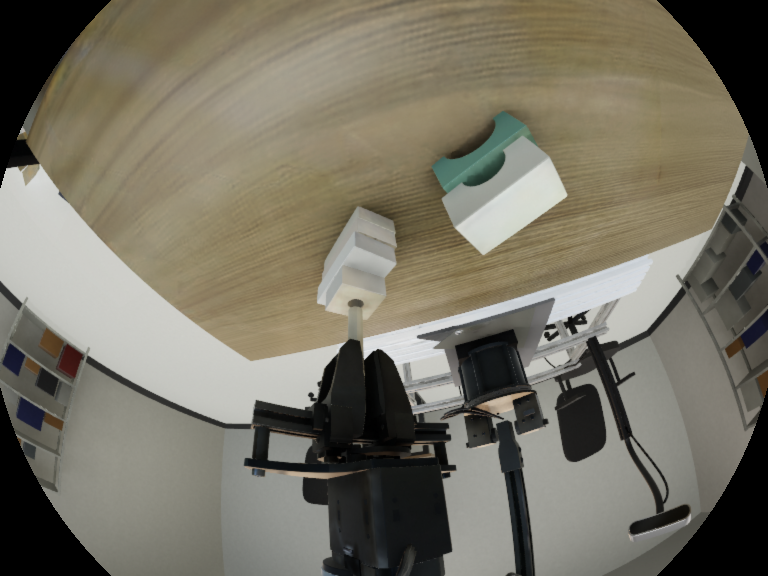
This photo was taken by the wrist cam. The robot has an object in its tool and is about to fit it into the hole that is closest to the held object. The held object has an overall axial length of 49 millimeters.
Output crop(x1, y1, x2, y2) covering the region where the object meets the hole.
crop(310, 250, 410, 350)
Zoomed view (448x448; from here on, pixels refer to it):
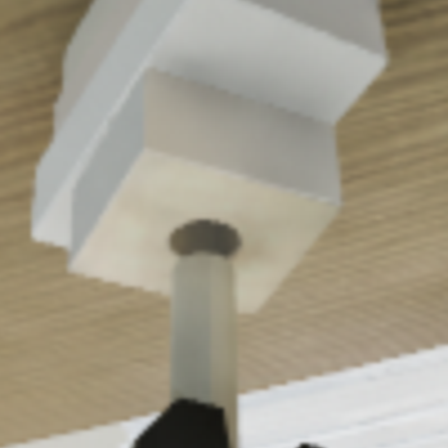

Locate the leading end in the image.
[203, 272]

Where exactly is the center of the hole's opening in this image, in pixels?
[204, 242]

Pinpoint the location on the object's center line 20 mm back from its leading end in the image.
[204, 394]

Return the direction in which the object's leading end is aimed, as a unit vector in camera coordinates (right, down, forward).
[-0.07, -0.72, 0.69]

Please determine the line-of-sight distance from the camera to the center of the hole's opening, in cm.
17.0 cm

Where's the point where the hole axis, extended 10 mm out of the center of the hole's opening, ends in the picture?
[206, 302]

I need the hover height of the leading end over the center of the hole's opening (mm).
3.9 mm

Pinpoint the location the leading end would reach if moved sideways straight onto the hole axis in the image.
[205, 265]

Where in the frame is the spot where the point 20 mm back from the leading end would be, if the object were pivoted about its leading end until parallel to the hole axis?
[207, 399]

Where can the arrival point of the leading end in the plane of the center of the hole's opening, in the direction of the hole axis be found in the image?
[202, 249]

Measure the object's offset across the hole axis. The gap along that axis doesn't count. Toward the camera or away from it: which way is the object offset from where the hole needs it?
Away

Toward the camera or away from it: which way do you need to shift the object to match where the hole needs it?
Toward

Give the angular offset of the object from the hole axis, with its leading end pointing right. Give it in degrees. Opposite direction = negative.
1.2
